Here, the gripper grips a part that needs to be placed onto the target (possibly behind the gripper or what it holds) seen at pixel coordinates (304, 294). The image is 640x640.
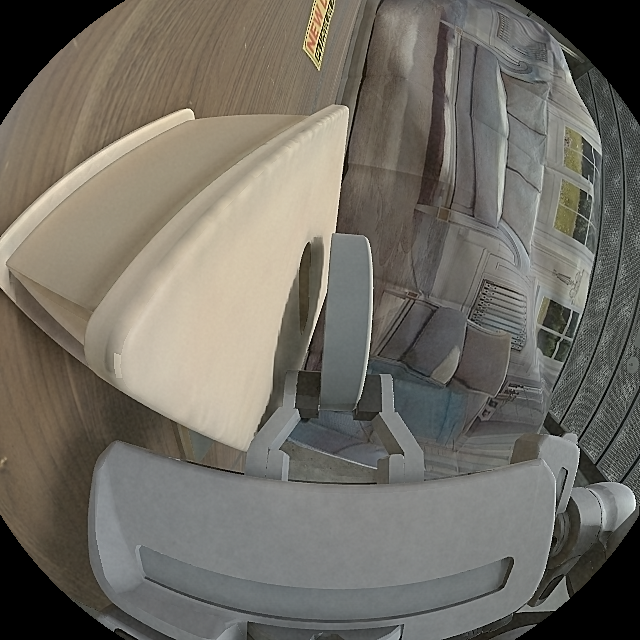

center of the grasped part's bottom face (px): (326, 321)
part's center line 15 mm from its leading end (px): (356, 323)
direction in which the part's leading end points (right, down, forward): [-1.00, -0.07, 0.04]
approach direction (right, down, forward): [-0.96, -0.24, 0.10]
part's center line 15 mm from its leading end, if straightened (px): (355, 328)
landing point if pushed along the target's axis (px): (302, 315)
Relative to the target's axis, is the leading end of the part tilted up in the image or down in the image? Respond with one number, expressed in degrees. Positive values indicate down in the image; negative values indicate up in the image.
+10
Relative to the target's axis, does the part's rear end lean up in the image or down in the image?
up
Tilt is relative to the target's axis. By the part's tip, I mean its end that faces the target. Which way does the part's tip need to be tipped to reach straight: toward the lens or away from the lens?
Away from the lens, by 4°.
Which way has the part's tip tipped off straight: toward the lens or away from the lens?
Toward the lens, by 4°.
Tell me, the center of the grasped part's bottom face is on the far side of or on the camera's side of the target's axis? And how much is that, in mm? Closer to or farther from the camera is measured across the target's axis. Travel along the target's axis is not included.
Can't tell exactly from this view: somewhere between 2.0 mm to the far side and 13.0 mm to the far side. A closer look or another angle would help.
